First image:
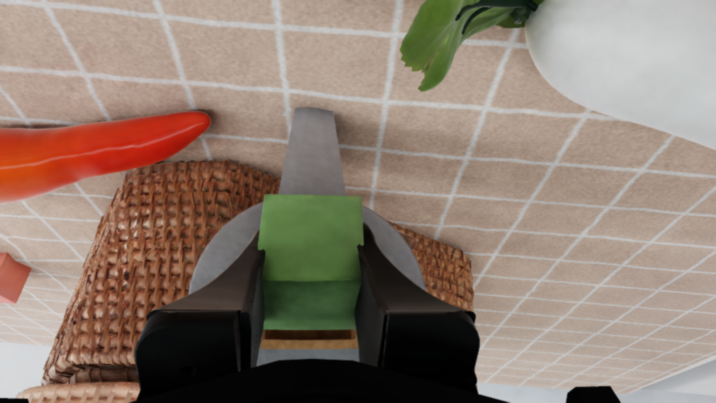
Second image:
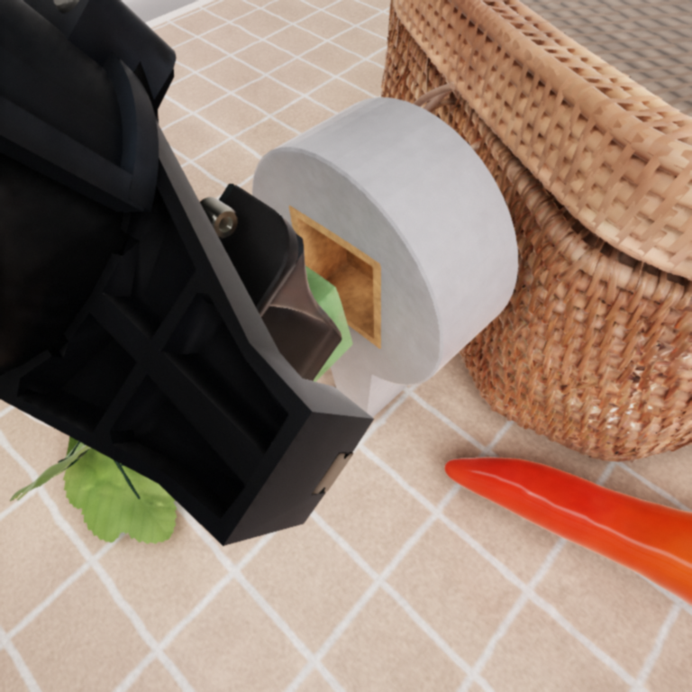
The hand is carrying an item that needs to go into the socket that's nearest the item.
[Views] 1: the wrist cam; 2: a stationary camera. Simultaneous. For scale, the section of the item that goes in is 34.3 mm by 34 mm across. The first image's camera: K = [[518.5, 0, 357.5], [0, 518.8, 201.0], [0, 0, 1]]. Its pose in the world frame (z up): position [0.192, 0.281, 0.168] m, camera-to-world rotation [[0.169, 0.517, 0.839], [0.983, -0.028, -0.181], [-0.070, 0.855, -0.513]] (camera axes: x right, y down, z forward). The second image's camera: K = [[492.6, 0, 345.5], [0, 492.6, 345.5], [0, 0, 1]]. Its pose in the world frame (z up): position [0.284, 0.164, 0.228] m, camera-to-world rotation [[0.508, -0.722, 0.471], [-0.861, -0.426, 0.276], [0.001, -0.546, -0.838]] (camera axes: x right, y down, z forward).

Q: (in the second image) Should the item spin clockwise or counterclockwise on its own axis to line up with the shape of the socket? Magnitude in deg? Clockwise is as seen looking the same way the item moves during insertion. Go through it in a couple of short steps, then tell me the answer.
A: Across its leading end, its midline runs from [279, 269] to [347, 317]
Matched to the socket, that would run from [280, 269] to [347, 316]
So it's rolled about 0°
=> 0°
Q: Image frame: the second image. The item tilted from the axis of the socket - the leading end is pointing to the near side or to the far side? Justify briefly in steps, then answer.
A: Leading end at [311, 291]
10 mm back along its center line: [291, 311]
If it were straight, that would be at [289, 308]
The difference has a component of 1.2 px to the far side
At about 1.02 px/mm, that's 1.2 / 1.02 = 1.2 mm
Its tail end leans asin(1.2 / 10) = 7° that way, so its leading end points to the near side
=> Near side
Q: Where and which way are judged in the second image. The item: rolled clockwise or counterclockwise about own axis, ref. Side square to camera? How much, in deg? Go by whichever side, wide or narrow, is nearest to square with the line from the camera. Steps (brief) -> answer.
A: Across its leading end, its midline runs from [279, 269] to [347, 317]
Square to the camera, that would run from [277, 255] to [345, 327]
So it's rolled about 36° counterclockwise
=> Counterclockwise, 36°
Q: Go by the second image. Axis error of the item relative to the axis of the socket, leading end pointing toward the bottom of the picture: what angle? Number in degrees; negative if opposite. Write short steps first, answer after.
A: Leading end at [311, 291]
10 mm back along its center line: [291, 311]
If it were straight, that would be at [289, 308]
The difference has a component of 3.6 px toward the bottom of the picture
At about 3.02 px/mm, that's 3.6 / 3.02 = 1.2 mm
Its tail end leans asin(1.2 / 10) = 7° that way, so its leading end points toward the top of the picture
=> -7
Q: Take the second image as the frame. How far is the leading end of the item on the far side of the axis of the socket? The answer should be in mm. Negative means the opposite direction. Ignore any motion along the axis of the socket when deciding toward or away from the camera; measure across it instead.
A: -1.4
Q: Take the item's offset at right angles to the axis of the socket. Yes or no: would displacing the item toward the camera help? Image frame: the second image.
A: No
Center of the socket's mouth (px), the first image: [310, 293]
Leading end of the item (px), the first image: [311, 289]
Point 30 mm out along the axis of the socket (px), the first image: [311, 263]
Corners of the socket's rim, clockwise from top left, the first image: [266, 250], [354, 252], [356, 340], [260, 339]
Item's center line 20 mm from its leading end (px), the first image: [311, 259]
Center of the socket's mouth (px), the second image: [336, 280]
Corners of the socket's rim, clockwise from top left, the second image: [295, 215], [372, 266], [374, 339], [309, 290]
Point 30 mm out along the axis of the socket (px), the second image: [270, 328]
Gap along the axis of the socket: 10.9 mm
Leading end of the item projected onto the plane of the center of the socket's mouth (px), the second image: [335, 275]
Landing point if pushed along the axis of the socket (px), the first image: [311, 298]
